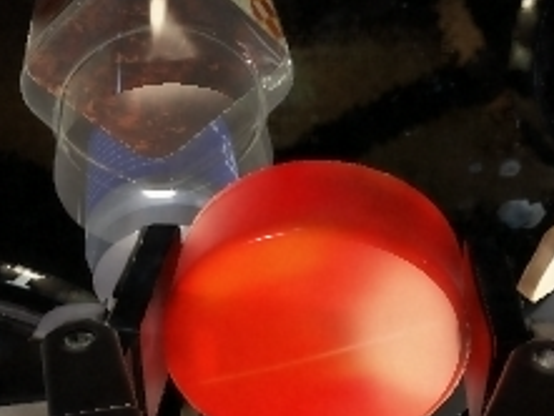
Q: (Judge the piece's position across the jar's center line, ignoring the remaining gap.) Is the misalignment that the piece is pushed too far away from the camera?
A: Yes

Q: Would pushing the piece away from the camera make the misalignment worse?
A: Yes

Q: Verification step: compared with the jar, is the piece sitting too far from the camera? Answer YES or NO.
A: YES

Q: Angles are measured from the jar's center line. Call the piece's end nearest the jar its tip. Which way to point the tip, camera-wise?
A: Toward the camera.

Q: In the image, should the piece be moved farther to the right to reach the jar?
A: No

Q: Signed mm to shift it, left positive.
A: 28.4 mm

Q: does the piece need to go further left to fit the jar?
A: yes

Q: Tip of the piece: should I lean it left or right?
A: Left.

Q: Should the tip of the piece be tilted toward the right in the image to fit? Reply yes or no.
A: no

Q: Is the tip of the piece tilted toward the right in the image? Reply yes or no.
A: yes
